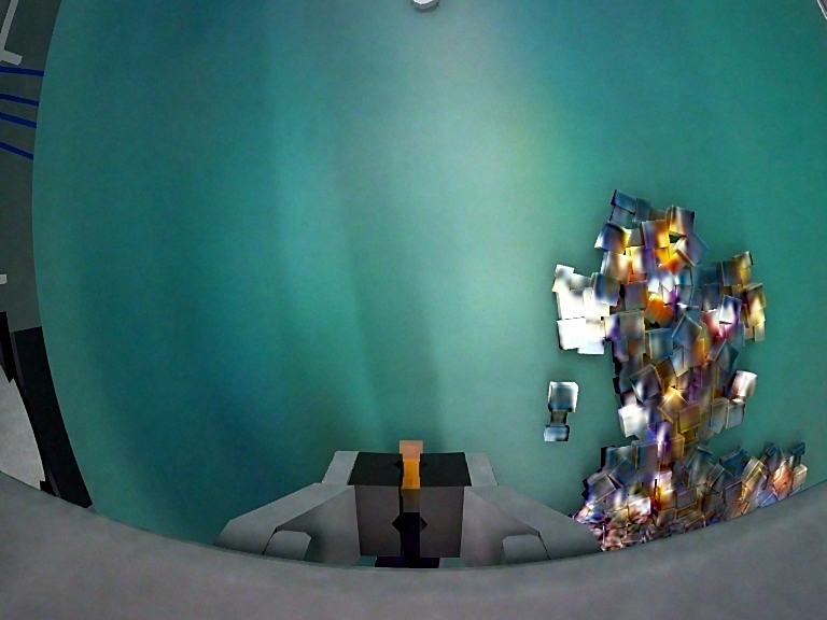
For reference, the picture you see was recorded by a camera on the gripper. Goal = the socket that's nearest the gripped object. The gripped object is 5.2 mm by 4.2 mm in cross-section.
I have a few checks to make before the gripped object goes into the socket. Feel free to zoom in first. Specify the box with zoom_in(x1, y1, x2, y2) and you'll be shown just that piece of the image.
zoom_in(320, 420, 520, 620)
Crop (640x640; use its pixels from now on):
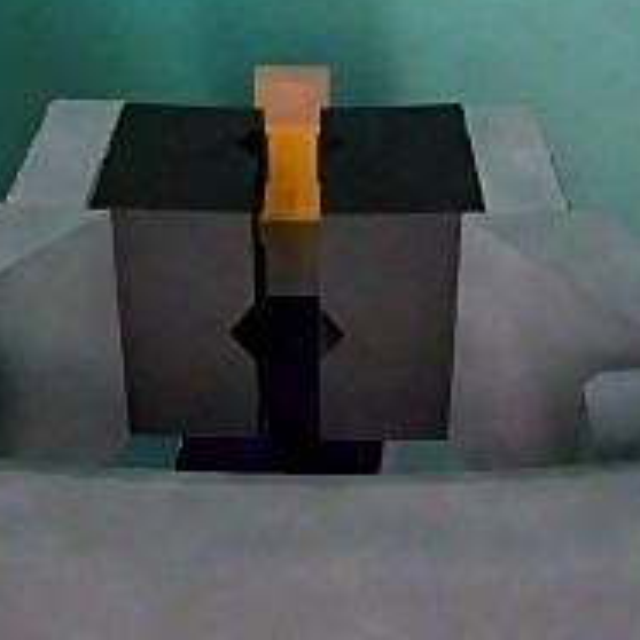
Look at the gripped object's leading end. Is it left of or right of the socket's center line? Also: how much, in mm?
left, 0.1 mm
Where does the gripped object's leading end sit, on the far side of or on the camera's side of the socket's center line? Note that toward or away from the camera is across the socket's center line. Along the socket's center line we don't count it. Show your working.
Leading end at x=293, y=278, socket at x=300, y=437
Gap along the axis ≈ 13.5 mm
Pushed straight in, it lands at x=296, y=377
Its miss has a component of 59.9 px away from the camera
Scale that way ≈ 10.21 px/mm
Offset = 59.9 / 10.21 = 5.9 mm
Final answer: far side
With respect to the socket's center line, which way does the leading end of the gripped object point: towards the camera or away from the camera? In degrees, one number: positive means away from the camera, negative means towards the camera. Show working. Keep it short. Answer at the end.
If it were straight, the gripped object would be seen about 38° from end-on
It's seen about 51° from end-on
Its rear end leans 51 - 38 = 13° away from the camera, so its leading end points towards the camera
Final answer: -13
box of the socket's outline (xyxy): [256, 407, 342, 467]
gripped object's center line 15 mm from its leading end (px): x=291, y=107
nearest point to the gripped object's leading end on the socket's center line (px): x=297, y=341
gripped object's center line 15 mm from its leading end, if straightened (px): x=289, y=139
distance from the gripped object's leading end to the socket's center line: 5.9 mm
